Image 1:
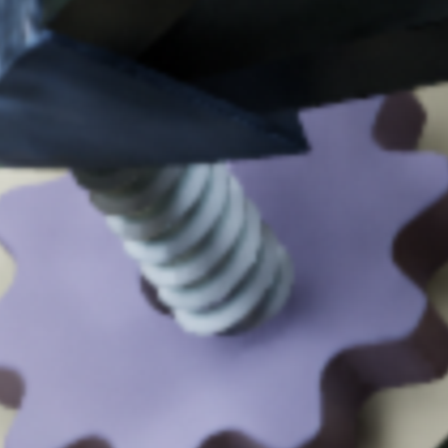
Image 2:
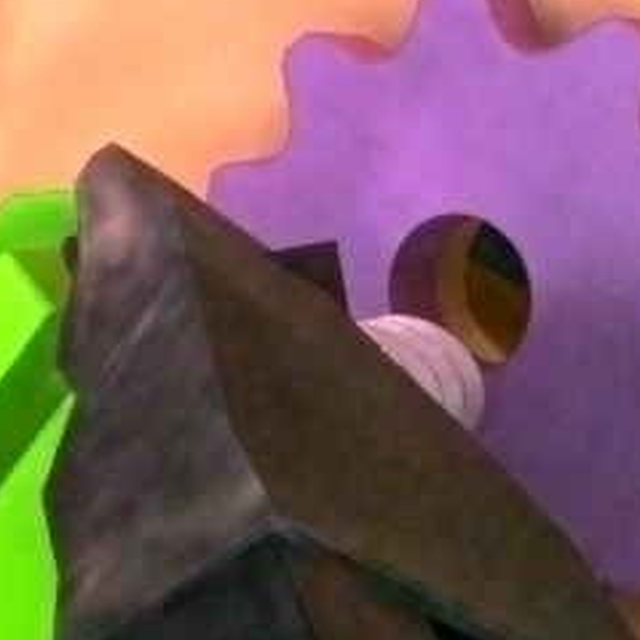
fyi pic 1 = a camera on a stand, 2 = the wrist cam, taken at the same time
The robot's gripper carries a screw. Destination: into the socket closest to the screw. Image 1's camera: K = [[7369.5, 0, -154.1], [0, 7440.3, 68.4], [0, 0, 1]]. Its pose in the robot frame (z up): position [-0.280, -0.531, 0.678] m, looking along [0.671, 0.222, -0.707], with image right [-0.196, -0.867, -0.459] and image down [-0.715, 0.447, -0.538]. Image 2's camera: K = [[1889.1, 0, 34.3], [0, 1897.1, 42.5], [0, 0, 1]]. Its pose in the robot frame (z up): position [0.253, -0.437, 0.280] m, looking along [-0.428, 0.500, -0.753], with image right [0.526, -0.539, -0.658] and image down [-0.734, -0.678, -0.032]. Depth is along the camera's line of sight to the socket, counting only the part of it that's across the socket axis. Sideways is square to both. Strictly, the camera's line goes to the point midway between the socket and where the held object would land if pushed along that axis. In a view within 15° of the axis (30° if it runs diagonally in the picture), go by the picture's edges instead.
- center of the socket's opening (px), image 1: [199, 258]
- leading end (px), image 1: [244, 291]
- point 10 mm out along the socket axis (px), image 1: [156, 205]
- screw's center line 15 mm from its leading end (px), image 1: [181, 203]
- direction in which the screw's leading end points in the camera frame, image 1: [0.44, 0.58, 0.68]
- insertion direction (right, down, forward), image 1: [0.46, 0.54, 0.71]
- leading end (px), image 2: [427, 381]
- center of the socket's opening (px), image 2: [456, 294]
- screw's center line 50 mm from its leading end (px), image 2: [71, 458]
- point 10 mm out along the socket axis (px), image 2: [395, 302]
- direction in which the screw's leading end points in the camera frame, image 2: [0.62, 0.04, 0.79]
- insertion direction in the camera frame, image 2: [0.66, 0.03, 0.75]
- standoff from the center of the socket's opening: 1 mm
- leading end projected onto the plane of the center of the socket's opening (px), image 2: [432, 380]
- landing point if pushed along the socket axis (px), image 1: [247, 295]
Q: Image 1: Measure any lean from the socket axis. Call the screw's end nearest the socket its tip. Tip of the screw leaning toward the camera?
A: Yes
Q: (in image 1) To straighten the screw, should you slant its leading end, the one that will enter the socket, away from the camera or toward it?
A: away
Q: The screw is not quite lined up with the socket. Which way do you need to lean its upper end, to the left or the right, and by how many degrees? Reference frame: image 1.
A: To the left, 2°
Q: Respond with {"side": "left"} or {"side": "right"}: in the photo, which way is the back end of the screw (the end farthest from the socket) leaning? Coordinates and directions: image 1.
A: {"side": "right"}
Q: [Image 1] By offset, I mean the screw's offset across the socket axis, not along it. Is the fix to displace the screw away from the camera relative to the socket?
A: Yes
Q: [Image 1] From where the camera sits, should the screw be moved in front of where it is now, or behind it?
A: behind
